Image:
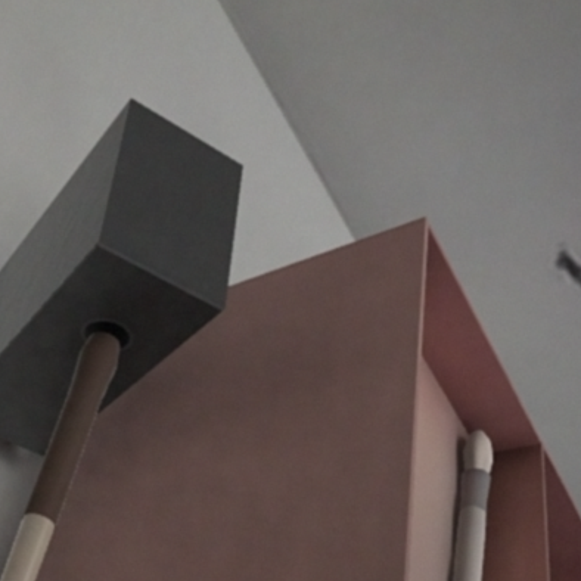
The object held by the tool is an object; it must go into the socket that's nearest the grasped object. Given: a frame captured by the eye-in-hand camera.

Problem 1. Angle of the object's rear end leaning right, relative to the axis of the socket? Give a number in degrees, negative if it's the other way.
-7
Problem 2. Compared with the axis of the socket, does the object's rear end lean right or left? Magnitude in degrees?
7° left
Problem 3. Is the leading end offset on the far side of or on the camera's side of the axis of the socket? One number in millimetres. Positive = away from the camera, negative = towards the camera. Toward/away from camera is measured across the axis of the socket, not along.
-3.2
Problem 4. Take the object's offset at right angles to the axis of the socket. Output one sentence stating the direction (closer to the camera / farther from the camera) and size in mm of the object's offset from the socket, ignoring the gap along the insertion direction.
The object is 3.2 mm closer to the camera.
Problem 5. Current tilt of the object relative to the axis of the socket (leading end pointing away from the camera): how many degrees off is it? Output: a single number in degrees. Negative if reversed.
2
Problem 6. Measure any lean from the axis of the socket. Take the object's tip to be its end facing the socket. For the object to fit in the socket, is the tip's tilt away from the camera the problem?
Yes
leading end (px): (104, 342)
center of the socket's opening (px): (106, 335)
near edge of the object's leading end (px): (106, 332)
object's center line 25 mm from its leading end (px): (70, 435)
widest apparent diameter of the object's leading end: 34 px
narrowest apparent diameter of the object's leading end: 21 px
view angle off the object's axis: 52°
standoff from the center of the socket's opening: 4.3 mm
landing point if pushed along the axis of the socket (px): (107, 326)
